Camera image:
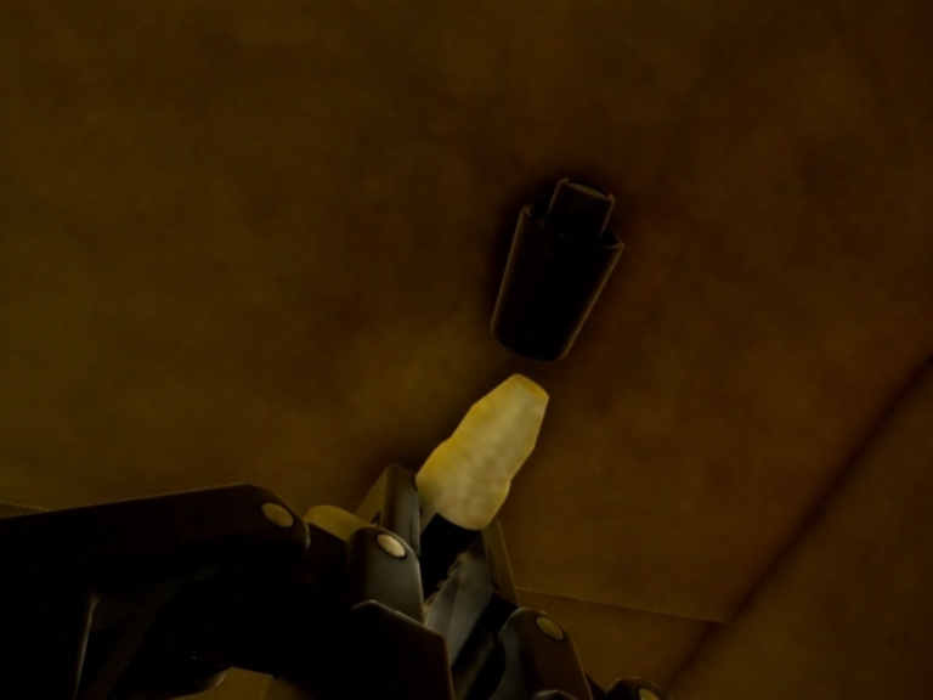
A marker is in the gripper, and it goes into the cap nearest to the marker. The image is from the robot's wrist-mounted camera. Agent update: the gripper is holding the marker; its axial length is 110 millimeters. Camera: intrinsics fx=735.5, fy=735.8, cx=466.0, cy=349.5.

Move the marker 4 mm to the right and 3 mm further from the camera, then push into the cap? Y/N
No. That move goes the wrong way. Swing the marker's tail end 12° to the right and 13° further from the camera, pivoting on its leading end. Shift the marker 4 mm to the left and 3 mm further from the camera. Then push it straight in.
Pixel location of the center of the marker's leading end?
(531, 386)
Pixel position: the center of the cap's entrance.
(528, 338)
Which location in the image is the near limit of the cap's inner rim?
(522, 353)
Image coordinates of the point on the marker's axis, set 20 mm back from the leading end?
(475, 466)
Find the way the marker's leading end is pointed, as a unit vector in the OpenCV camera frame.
[0.53, -0.81, -0.25]
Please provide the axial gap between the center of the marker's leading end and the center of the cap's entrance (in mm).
8
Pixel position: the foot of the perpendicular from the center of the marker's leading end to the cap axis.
(515, 373)
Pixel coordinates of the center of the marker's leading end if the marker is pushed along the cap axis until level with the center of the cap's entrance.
(545, 351)
